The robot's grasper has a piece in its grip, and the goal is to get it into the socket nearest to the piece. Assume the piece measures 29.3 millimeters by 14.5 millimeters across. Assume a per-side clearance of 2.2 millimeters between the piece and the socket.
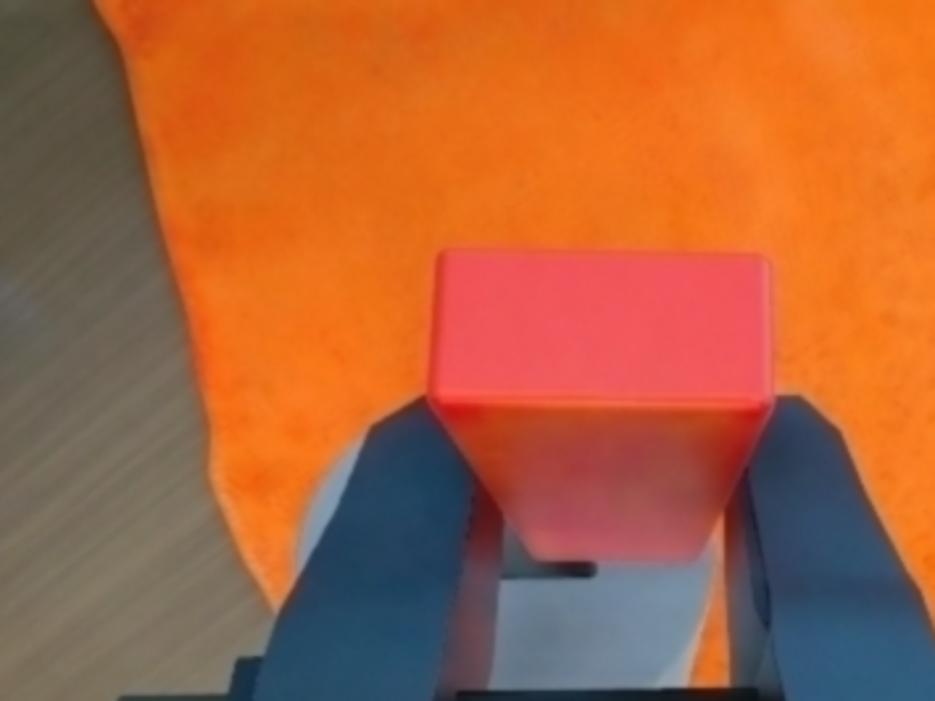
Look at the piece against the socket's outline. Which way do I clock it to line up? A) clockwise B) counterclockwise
B

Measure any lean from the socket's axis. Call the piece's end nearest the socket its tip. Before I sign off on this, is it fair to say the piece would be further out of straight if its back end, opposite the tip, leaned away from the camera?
No

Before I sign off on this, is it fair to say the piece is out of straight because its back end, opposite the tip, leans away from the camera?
No

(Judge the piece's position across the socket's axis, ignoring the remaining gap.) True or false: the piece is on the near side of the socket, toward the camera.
True

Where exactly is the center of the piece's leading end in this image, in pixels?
(617, 522)

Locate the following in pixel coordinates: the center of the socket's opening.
(510, 537)

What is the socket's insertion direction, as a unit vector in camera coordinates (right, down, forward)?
[-0.07, 0.56, 0.82]

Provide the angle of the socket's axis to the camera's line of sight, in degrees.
33°

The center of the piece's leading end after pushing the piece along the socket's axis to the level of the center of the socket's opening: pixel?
(613, 574)

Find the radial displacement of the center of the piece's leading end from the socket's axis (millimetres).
22 mm
